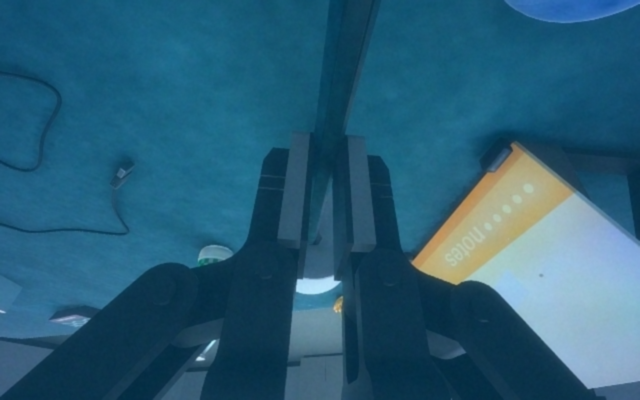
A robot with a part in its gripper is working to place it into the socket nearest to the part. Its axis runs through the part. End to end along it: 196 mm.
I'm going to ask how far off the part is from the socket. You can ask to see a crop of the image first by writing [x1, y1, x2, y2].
[260, 170, 360, 270]
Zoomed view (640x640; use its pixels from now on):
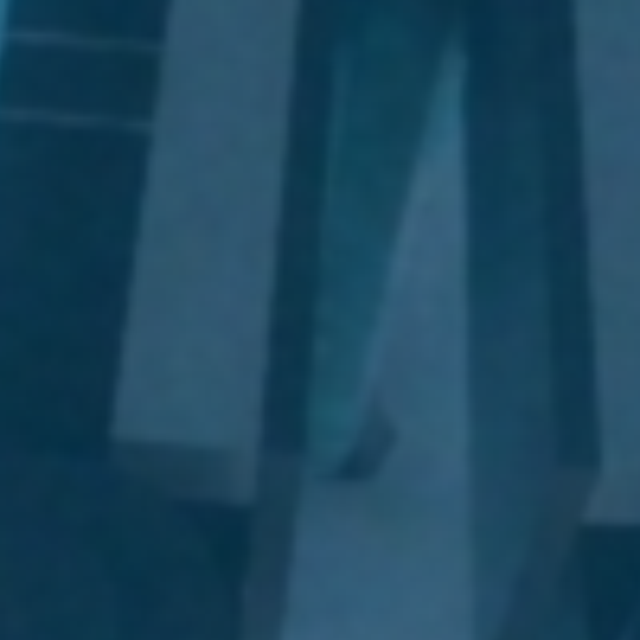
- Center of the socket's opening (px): (340, 433)
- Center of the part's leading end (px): (313, 435)
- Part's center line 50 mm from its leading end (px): (350, 245)
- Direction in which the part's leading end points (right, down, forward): [-0.08, 0.37, 0.92]
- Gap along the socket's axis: 2 mm
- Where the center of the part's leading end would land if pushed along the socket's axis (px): (311, 446)
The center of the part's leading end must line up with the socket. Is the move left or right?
Right
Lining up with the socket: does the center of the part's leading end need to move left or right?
Right
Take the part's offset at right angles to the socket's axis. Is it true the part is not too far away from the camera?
Yes
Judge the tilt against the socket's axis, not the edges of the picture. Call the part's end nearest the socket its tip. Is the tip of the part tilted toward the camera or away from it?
away
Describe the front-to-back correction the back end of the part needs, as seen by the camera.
Leaning away from the camera
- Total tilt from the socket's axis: 13 deg
